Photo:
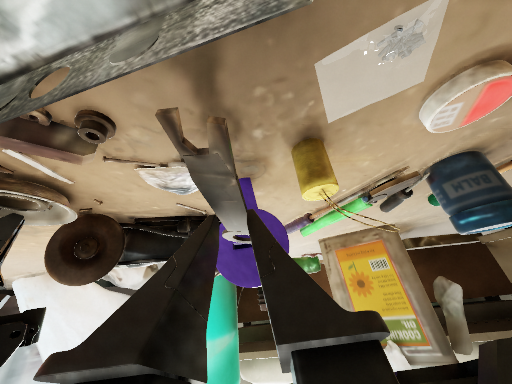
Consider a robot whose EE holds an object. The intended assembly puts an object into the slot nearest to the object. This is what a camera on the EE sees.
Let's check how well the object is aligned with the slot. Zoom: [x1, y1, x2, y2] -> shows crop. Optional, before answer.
[180, 150, 310, 280]
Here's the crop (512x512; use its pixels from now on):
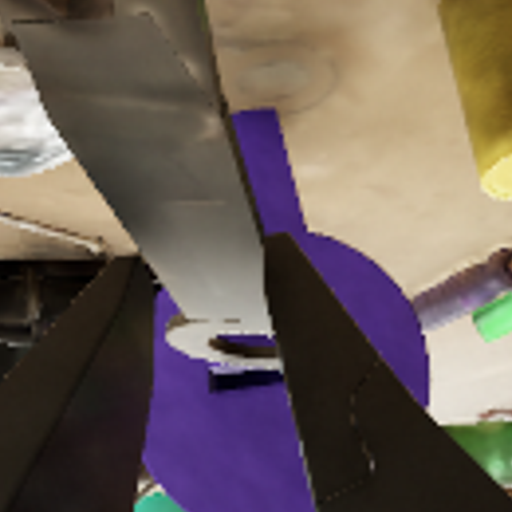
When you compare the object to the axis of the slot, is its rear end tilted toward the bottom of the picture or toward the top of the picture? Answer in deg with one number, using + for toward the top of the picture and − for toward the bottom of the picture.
1
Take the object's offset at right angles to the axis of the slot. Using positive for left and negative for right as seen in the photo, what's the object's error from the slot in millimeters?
-1.7 mm
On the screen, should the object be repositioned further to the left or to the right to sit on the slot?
It should be repositioned further to the left.
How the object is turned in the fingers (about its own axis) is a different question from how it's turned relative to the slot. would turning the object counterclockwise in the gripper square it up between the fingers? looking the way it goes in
yes
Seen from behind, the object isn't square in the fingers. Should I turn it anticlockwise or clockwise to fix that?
anticlockwise
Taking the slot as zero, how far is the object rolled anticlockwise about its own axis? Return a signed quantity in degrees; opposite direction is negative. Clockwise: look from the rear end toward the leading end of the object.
-10
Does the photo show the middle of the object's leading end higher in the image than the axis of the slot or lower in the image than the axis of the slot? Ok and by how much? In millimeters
4.2 mm lower
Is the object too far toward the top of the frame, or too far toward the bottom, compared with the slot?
Too far toward the bottom
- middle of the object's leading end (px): [267, 361]
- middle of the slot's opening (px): [276, 370]
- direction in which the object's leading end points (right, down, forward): [0.07, 0.47, 0.88]
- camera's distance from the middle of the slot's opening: 21.6 cm
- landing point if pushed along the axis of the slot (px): [282, 386]
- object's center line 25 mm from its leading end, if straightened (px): [252, 336]
